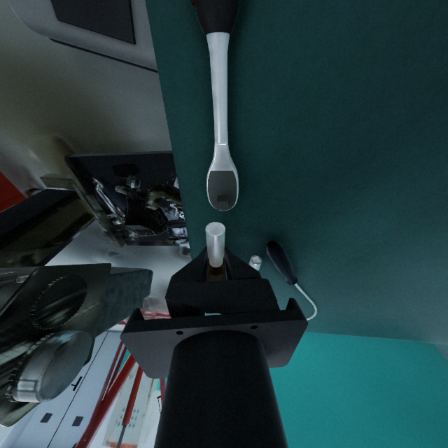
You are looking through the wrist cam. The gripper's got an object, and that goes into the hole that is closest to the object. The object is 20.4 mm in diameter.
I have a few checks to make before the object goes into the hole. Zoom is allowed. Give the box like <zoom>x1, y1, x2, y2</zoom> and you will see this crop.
<zoom>180, 210, 280, 310</zoom>
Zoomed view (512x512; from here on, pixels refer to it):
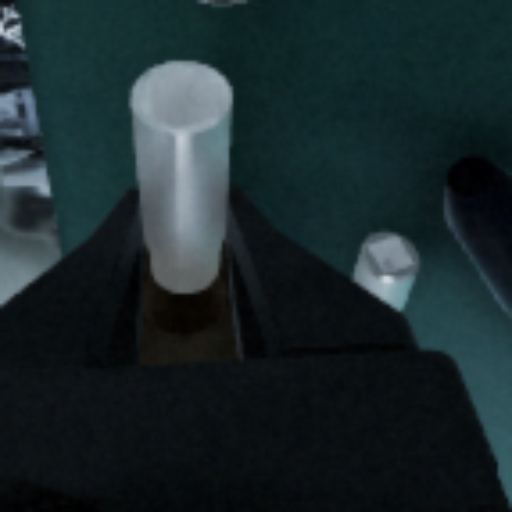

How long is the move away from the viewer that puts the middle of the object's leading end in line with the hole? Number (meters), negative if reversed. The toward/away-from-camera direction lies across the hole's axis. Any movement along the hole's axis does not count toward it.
-0.0083

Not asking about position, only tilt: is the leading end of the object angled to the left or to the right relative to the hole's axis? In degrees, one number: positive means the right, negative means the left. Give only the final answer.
0
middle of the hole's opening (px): (184, 295)
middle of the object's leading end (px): (185, 264)
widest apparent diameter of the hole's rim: 85 px
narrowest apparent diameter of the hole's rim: 76 px
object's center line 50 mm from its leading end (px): (182, 141)
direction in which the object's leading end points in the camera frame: [-0.03, 0.71, 0.70]
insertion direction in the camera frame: [-0.03, 0.74, 0.67]
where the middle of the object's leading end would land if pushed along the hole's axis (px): (185, 266)
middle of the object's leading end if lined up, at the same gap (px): (184, 292)
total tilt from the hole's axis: 2 deg
